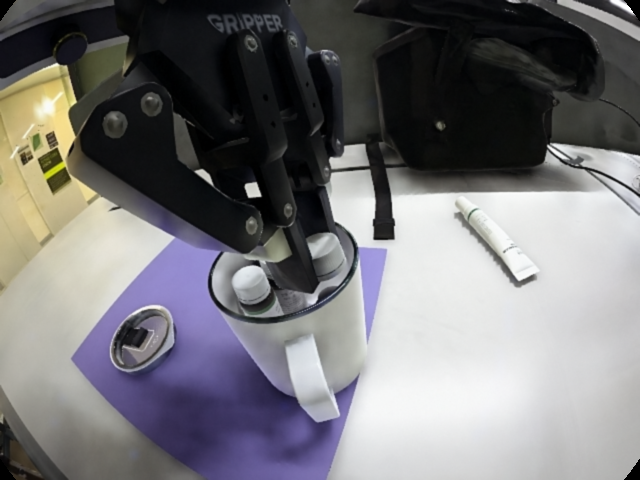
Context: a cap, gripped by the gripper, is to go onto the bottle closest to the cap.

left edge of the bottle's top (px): (317, 299)
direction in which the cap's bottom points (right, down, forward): [0.33, 0.80, 0.51]
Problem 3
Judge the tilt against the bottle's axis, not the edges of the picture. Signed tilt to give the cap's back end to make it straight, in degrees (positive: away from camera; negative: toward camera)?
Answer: -5°
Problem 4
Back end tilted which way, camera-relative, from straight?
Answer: Away from the camera.
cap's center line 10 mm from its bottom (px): (318, 250)
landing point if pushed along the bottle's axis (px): (331, 296)
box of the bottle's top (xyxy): [317, 285, 347, 308]
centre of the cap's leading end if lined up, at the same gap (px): (325, 266)
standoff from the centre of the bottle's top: 22 mm
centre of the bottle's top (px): (332, 296)
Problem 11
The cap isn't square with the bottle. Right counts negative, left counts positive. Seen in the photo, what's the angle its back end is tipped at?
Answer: 9°
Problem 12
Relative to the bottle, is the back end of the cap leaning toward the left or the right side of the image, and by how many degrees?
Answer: Toward the left side, 9 degrees
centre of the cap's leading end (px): (325, 266)
